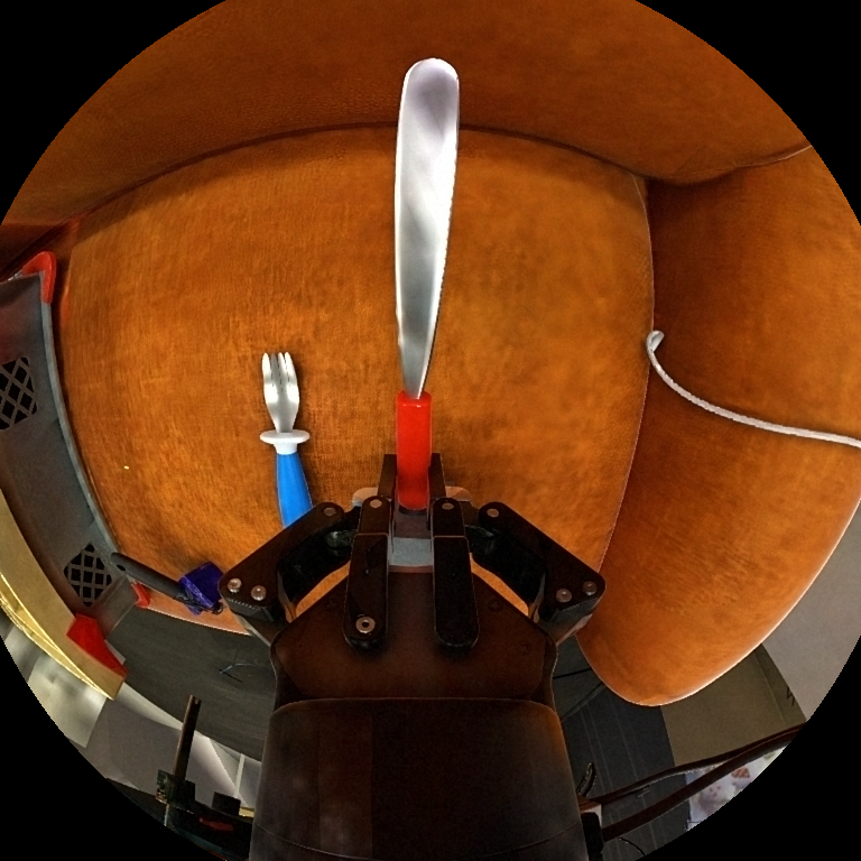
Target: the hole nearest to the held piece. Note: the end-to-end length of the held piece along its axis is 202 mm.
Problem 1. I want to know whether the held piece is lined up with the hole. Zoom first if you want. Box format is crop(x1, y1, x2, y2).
crop(340, 380, 500, 540)
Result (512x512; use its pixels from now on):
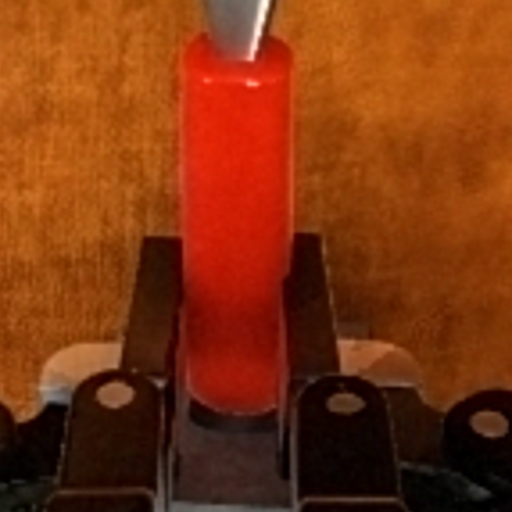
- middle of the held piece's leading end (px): (237, 401)
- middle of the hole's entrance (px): (238, 412)
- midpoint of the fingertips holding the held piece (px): (237, 287)
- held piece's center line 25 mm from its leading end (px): (237, 319)
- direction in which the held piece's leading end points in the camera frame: [-0.04, 0.72, 0.69]
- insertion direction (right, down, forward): [-0.02, 0.90, 0.43]
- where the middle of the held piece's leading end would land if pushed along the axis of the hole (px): (237, 411)
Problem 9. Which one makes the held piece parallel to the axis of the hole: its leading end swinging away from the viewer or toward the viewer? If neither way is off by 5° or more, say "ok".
toward
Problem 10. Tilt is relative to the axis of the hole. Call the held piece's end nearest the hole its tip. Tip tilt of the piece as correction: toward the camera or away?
As correction, the tip should be tilted 19° toward the camera.
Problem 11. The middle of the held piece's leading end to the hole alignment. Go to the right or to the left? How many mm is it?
right, 0.1 mm
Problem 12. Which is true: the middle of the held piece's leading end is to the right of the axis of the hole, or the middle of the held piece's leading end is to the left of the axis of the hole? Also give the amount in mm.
left, 0.1 mm
